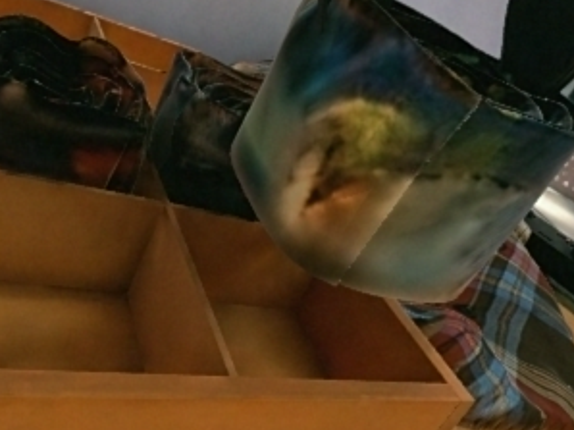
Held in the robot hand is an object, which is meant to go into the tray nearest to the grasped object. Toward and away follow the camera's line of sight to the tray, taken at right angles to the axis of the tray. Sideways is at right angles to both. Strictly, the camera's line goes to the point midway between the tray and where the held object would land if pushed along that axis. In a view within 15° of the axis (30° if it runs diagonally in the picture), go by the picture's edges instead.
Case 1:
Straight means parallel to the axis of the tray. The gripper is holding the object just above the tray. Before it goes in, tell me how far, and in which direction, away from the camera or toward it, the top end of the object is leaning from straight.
4.5 degrees, toward the camera
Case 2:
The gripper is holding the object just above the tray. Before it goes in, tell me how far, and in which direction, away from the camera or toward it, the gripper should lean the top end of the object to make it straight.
4.5 degrees, away from the camera
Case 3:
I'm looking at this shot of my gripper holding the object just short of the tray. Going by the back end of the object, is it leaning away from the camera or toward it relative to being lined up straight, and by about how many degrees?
Toward the camera, 4.5°
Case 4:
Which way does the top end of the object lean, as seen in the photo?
Right
